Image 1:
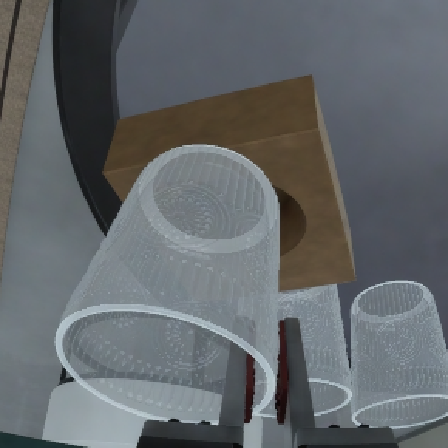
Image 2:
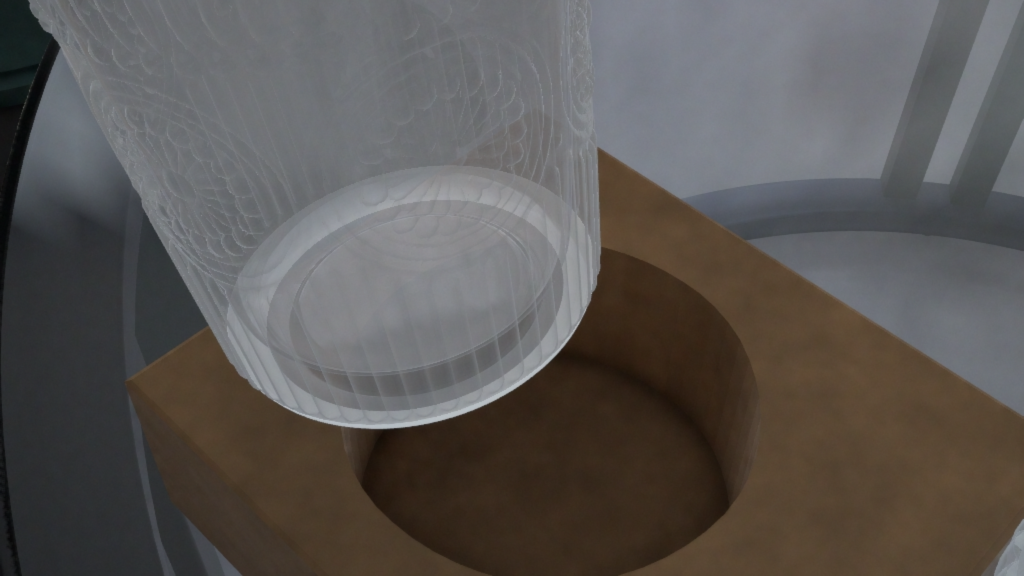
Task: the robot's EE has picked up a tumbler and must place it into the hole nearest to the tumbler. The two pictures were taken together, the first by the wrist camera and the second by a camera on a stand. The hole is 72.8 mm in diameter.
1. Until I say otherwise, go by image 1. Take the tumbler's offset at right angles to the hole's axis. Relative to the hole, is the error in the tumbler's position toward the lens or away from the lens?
Toward the lens
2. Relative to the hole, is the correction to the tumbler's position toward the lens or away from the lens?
Away from the lens
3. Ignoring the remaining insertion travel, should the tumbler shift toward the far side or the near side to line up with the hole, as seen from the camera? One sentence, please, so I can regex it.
It should shift toward the far side.
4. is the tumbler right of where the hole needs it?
no
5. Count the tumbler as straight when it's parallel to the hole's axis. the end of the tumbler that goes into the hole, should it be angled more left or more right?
left
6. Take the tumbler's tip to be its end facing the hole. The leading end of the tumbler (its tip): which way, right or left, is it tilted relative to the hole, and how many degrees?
Right, 6°
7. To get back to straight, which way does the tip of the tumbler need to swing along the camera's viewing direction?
Toward the camera
